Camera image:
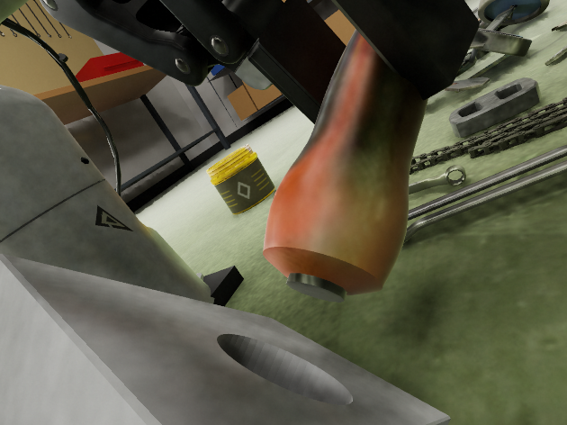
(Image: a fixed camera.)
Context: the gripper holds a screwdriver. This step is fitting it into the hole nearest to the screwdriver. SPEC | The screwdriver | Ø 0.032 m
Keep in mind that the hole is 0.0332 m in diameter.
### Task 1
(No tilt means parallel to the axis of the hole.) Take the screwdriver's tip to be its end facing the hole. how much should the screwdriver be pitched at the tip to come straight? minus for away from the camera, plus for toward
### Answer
-12°
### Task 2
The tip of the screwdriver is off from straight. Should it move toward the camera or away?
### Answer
away
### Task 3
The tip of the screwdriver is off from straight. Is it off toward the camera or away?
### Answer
toward
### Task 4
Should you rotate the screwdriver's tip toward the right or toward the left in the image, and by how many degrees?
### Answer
Toward the left, 6°
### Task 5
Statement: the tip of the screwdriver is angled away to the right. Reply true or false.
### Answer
true
